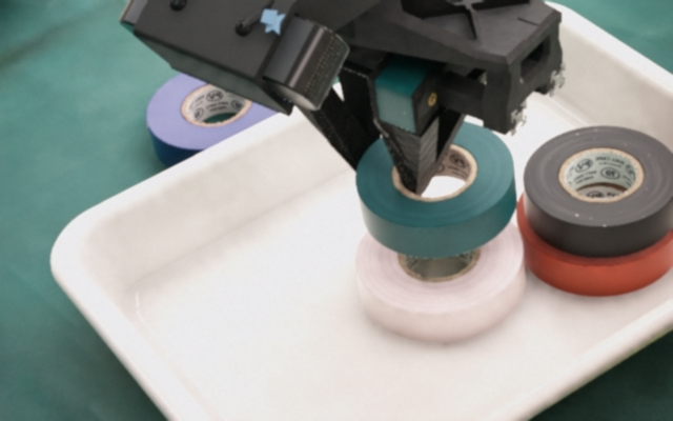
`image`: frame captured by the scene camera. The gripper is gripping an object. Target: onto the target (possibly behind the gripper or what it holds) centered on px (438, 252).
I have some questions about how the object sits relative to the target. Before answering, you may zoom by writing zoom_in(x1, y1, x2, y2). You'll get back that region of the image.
zoom_in(240, 50, 570, 380)
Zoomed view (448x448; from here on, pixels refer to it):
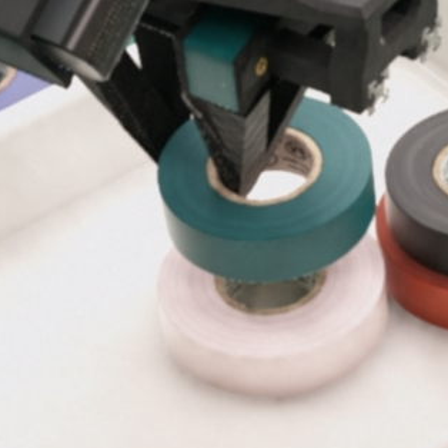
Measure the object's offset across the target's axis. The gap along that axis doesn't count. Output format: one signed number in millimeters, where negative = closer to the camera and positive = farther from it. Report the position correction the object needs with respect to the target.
-10.7
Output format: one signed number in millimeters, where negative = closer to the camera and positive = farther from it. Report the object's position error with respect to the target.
10.7
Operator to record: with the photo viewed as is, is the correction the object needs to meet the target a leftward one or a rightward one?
Leftward
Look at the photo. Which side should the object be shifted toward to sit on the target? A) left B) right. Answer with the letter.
A
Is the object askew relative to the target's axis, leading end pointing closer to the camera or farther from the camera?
Farther
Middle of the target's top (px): (269, 274)
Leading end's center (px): (269, 206)
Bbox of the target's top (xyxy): [157, 199, 385, 355]
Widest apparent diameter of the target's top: 228 px
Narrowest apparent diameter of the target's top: 156 px
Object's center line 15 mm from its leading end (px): (265, 173)
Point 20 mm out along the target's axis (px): (264, 229)
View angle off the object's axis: 46 deg
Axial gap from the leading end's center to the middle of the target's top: 20.4 mm
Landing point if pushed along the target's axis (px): (274, 251)
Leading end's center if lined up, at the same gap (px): (264, 228)
